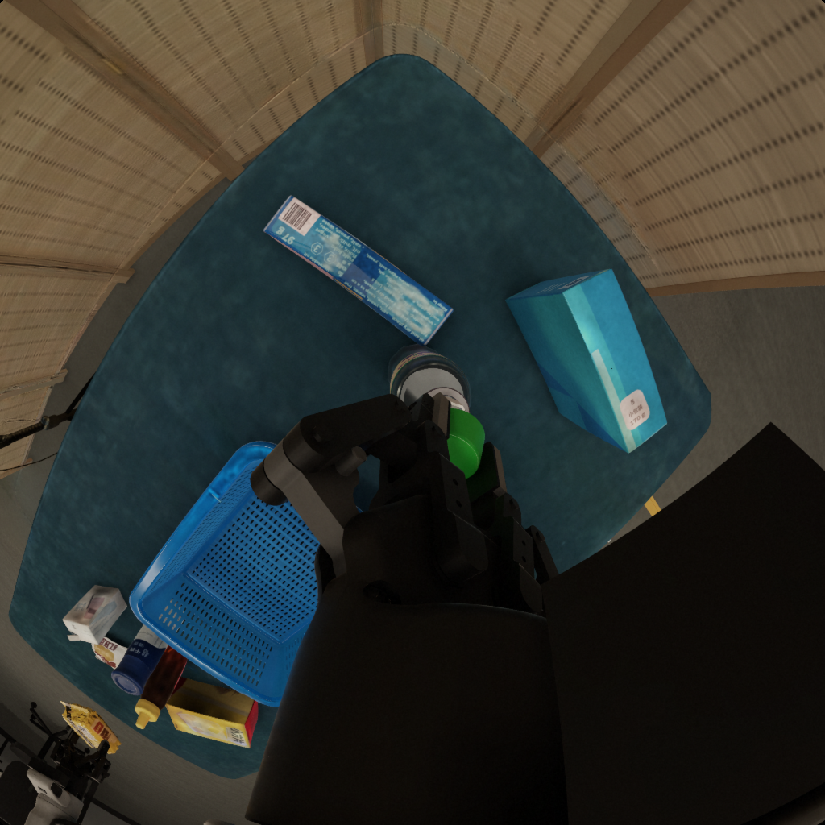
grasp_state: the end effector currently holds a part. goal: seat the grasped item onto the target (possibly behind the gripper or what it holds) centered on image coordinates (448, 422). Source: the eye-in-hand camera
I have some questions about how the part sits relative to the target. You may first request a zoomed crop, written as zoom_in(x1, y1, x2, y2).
zoom_in(390, 370, 500, 480)
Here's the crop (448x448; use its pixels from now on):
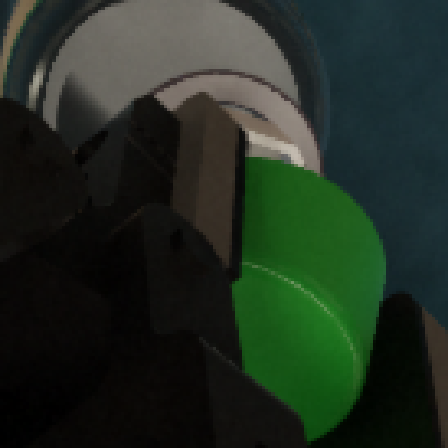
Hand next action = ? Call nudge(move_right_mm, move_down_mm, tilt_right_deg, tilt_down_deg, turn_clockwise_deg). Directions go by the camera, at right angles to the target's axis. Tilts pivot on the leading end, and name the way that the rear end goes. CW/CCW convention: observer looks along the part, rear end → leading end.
nudge(2.1, 2.4, 19, -22, 0)
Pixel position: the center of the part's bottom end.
(261, 260)
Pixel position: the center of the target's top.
(235, 213)
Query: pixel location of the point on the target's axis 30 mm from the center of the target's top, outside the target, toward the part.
(274, 273)
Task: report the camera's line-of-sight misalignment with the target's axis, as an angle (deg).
17°
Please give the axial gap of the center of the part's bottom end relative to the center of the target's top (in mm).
32 mm
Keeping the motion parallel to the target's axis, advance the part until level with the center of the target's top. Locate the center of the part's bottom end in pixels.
(221, 197)
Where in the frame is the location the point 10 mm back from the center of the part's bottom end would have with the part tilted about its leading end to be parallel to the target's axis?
(275, 284)
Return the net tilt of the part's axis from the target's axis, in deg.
30°
